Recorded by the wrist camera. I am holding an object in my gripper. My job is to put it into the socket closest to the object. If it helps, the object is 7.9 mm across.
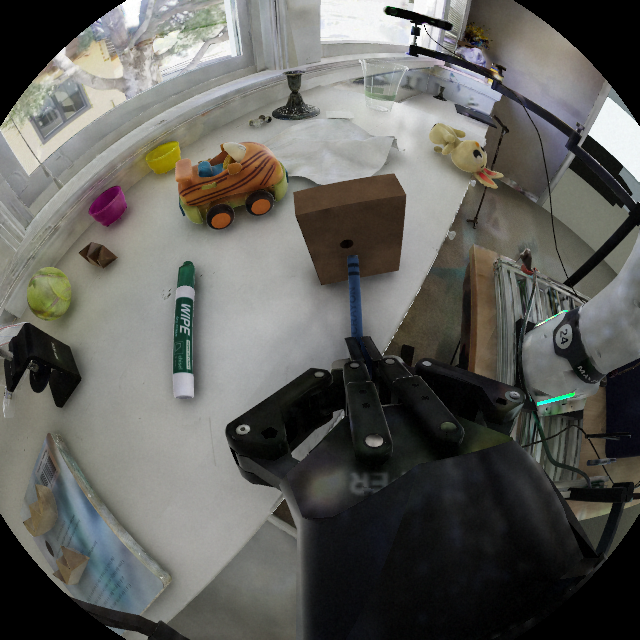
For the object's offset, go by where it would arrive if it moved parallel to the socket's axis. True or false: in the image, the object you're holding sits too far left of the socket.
False
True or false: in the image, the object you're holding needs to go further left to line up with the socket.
True
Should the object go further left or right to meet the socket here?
left
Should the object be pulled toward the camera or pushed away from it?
pulled
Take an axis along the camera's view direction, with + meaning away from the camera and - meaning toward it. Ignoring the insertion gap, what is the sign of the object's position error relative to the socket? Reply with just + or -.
+
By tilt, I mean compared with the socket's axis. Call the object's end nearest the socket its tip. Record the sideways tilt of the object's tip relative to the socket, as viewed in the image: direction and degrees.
Right, 9°
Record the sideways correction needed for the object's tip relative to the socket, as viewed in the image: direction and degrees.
Left, 9°
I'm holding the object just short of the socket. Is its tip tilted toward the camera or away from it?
Toward the camera.
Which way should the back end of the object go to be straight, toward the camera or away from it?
Toward the camera, by 21°.
